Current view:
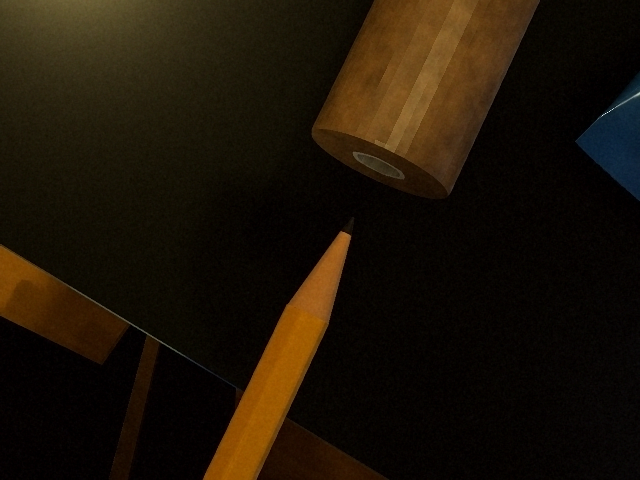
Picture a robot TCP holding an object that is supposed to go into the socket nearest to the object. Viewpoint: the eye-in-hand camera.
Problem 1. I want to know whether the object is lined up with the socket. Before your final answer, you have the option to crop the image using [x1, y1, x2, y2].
[190, 80, 530, 420]
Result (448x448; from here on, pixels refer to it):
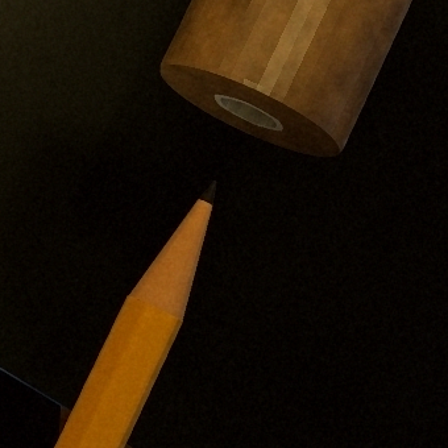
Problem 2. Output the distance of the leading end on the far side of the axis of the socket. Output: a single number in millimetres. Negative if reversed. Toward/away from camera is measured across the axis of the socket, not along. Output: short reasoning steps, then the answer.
Leading end at (215, 181), socket at (248, 112)
Gap along the axis ≈ 10.2 mm
Pushed straight in, it lands at (251, 106)
Its miss has a component of 7.3 px nearer to the camera
Scale that way ≈ 1.78 px/mm
Offset = 7.3 / 1.78 = 4.1 mm
Final answer: -4.1
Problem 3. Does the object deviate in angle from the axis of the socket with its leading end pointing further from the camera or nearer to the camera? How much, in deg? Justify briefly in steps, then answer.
If it were straight, the object would be seen about 83° from end-on
It's seen about 78° from end-on
Its rear end leans 83 - 78 = 5° nearer to the camera, so its leading end points further from the camera
Final answer: 5° further
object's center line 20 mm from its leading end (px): (144, 331)
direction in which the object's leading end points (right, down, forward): [0.43, -0.89, 0.16]
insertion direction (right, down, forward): [0.43, -0.90, 0.07]
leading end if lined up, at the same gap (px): (214, 184)
